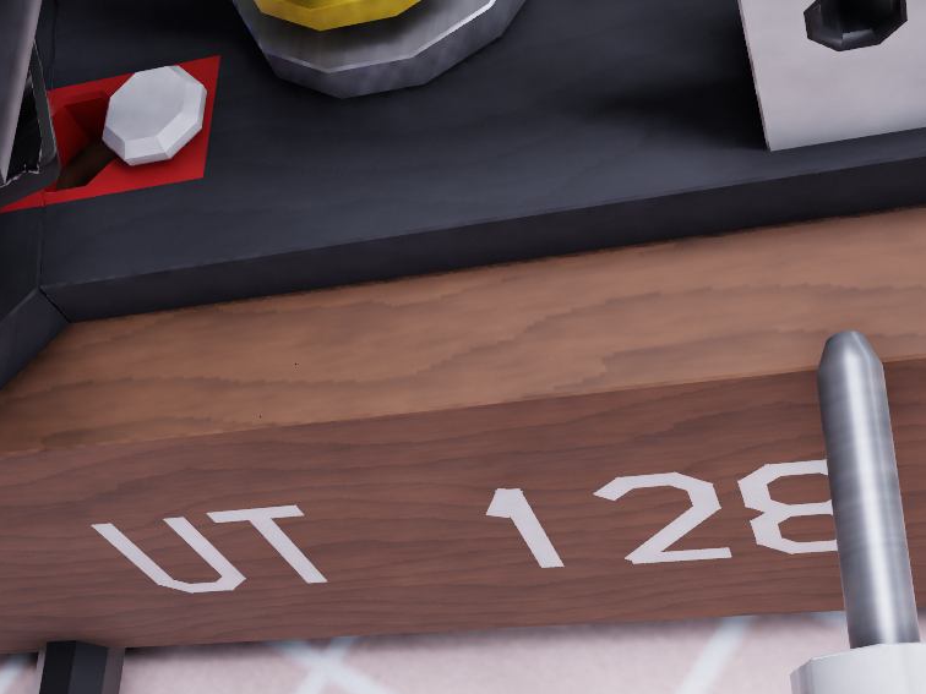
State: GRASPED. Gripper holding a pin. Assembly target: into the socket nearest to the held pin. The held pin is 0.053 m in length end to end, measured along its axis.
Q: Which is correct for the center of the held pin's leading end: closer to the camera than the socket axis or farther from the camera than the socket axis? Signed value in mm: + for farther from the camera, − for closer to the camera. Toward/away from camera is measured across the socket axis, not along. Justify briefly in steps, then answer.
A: Leading end at (844, 335), socket at (855, 15)
Gap along the axis ≈ 29.2 mm
Pushed straight in, it lands at (833, 41)
Its miss has a component of 22.8 px farther from the camera
Scale that way ≈ 8.16 px/mm
Offset = 22.8 / 8.16 = 2.8 mm
Answer: 2.8

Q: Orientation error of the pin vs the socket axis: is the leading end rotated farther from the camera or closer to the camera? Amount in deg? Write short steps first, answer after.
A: If it were straight, the pin would be seen about 59° from end-on
It's seen about 68° from end-on
Its rear end leans 68 - 59 = 9° farther from the camera, so its leading end points closer to the camera
Answer: 9° closer

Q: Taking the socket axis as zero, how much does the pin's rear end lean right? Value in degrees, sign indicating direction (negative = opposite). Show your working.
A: Leading end at (844, 335)
20 mm back along its center line: (876, 581)
If it were straight, that would be at (853, 568)
The difference has a component of 22.9 px right
At about 14.23 px/mm, that's 22.9 / 14.23 = 1.6 mm
Its rear end leans asin(1.6 / 20) = 5° that way, so its leading end points left
Answer: 5
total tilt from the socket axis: 11°
